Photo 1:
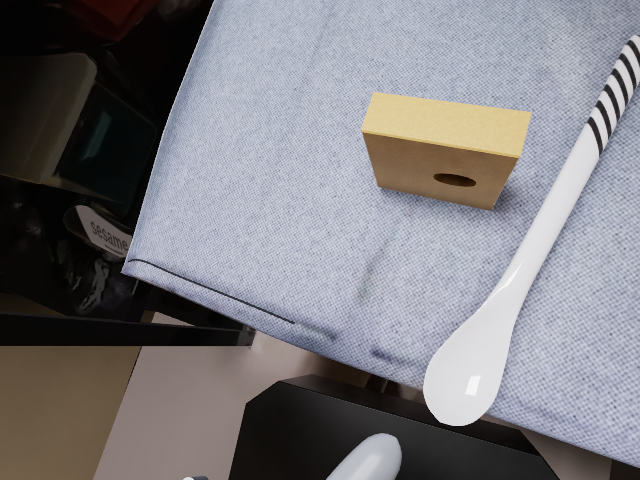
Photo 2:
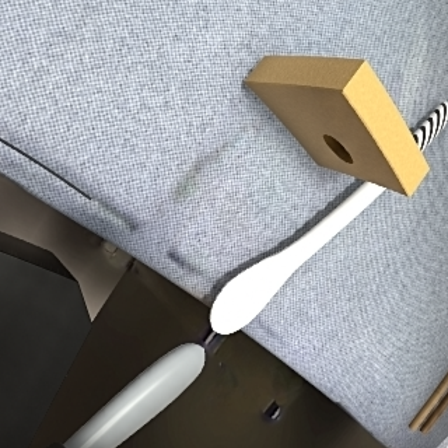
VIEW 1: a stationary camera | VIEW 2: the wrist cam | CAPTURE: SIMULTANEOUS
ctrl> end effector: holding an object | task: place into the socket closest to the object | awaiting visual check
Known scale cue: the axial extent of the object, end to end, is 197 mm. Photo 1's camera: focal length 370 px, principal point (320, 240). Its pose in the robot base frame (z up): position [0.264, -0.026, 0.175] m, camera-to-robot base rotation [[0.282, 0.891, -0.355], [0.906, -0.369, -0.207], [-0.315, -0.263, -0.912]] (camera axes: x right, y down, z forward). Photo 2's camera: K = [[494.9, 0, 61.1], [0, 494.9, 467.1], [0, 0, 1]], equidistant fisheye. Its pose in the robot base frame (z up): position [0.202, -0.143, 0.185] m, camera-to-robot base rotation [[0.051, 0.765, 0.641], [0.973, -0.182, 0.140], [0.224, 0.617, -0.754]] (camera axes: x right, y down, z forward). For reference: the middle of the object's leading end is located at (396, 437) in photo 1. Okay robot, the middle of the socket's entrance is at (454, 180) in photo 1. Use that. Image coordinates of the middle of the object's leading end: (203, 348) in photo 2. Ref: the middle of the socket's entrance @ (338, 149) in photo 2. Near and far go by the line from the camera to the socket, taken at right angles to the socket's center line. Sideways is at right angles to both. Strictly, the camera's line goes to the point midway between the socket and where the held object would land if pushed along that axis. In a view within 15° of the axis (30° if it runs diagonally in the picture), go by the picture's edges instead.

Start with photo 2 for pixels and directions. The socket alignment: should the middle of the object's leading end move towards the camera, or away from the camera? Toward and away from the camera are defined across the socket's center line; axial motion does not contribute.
Towards
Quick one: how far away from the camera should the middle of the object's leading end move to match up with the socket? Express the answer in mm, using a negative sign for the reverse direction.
-1.9
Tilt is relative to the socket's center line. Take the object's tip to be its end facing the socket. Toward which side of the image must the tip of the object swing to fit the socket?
Left
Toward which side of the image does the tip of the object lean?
Right
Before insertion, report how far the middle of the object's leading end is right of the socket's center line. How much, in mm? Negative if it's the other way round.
4.6
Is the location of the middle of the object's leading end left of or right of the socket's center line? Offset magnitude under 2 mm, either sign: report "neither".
Right
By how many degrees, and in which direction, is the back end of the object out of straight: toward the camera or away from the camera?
23.0°, toward the camera
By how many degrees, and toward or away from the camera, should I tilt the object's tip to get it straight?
23.0 degrees, toward the camera.
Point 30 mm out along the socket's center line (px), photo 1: (434, 249)
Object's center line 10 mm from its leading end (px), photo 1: (377, 460)
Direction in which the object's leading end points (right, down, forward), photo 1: [0.69, -0.70, 0.17]
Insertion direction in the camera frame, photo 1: [0.31, -0.94, 0.16]
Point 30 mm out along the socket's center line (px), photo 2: (298, 203)
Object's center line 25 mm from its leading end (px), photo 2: (156, 388)
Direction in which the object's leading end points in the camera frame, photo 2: [0.76, -0.65, -0.06]
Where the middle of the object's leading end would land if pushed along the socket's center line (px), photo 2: (346, 157)
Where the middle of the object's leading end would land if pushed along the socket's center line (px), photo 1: (466, 180)
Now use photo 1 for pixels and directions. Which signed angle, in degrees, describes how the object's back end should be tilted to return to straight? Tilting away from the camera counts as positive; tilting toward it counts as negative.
+9.7°
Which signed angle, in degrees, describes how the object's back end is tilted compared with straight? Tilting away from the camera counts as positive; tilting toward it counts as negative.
-9.7°
